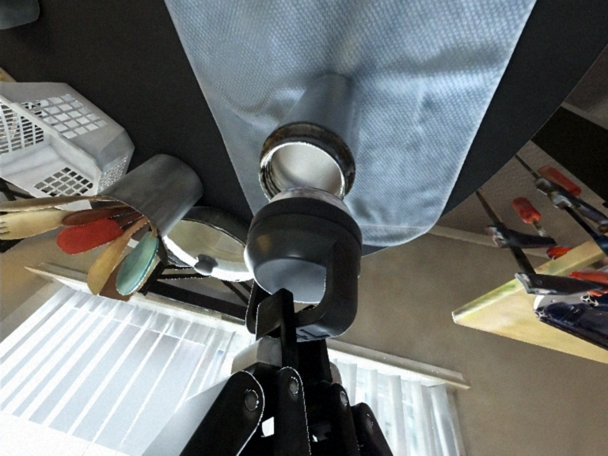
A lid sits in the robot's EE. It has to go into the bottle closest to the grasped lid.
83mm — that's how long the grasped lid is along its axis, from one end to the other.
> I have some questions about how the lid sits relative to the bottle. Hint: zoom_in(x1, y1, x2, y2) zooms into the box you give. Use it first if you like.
zoom_in(190, 40, 440, 290)
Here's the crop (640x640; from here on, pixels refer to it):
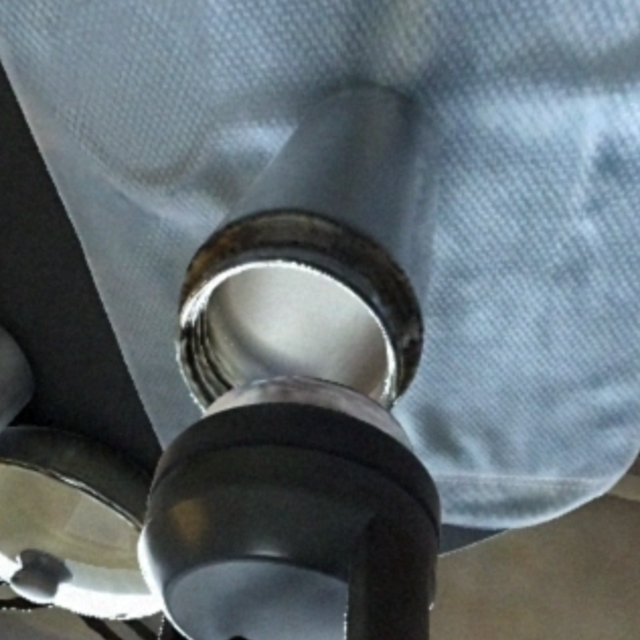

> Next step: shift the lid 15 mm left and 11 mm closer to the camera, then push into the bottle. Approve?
Not yet. Swing the lid's back end 5° left, pivoting on its leading end. Then make that move, and push it straight in.

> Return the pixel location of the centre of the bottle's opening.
(283, 373)

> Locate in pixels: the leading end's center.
(301, 467)

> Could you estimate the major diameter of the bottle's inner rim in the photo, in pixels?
220 px

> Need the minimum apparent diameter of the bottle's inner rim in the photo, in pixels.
180 px

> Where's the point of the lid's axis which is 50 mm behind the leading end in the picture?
(279, 615)

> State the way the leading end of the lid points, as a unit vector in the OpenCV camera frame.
[0.12, -0.73, 0.67]

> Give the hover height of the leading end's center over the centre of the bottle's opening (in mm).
27 mm

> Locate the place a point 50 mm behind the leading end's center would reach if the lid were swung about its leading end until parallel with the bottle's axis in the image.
(259, 611)

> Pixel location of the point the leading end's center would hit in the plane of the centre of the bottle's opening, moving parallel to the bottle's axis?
(317, 412)
